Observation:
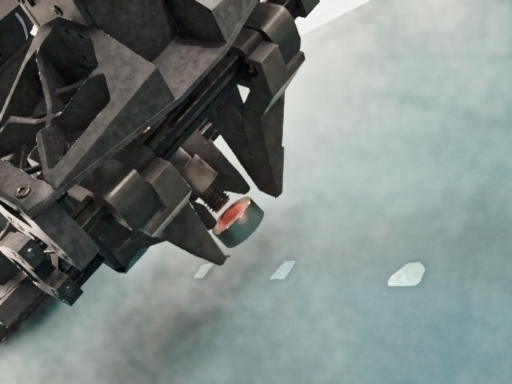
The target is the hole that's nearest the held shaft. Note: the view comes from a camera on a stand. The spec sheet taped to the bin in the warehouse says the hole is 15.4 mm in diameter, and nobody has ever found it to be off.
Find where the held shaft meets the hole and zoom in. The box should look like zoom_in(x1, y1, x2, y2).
zoom_in(150, 160, 250, 260)
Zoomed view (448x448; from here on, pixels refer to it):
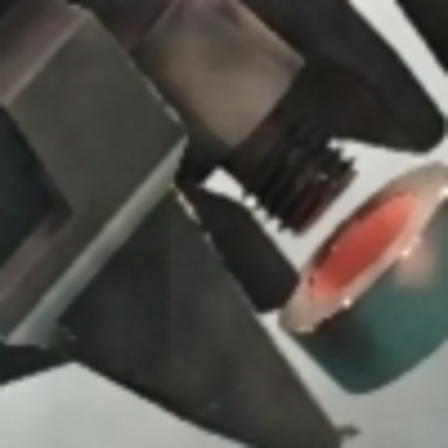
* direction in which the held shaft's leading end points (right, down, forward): [0.75, 0.66, 0.07]
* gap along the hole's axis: 4.3 mm
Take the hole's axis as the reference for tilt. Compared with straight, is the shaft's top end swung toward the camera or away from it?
The top end is swung away from the camera.
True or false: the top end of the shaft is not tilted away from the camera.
False
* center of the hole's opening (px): (362, 245)
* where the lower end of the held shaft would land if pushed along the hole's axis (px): (358, 231)
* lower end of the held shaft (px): (331, 204)
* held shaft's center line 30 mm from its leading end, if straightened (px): (138, 9)
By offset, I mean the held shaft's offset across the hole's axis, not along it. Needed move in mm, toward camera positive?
4.7 mm
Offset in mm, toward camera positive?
-4.7 mm
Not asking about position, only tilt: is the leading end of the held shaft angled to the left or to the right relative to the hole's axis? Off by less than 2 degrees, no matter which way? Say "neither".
right
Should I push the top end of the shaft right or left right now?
Right
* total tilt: 14 degrees
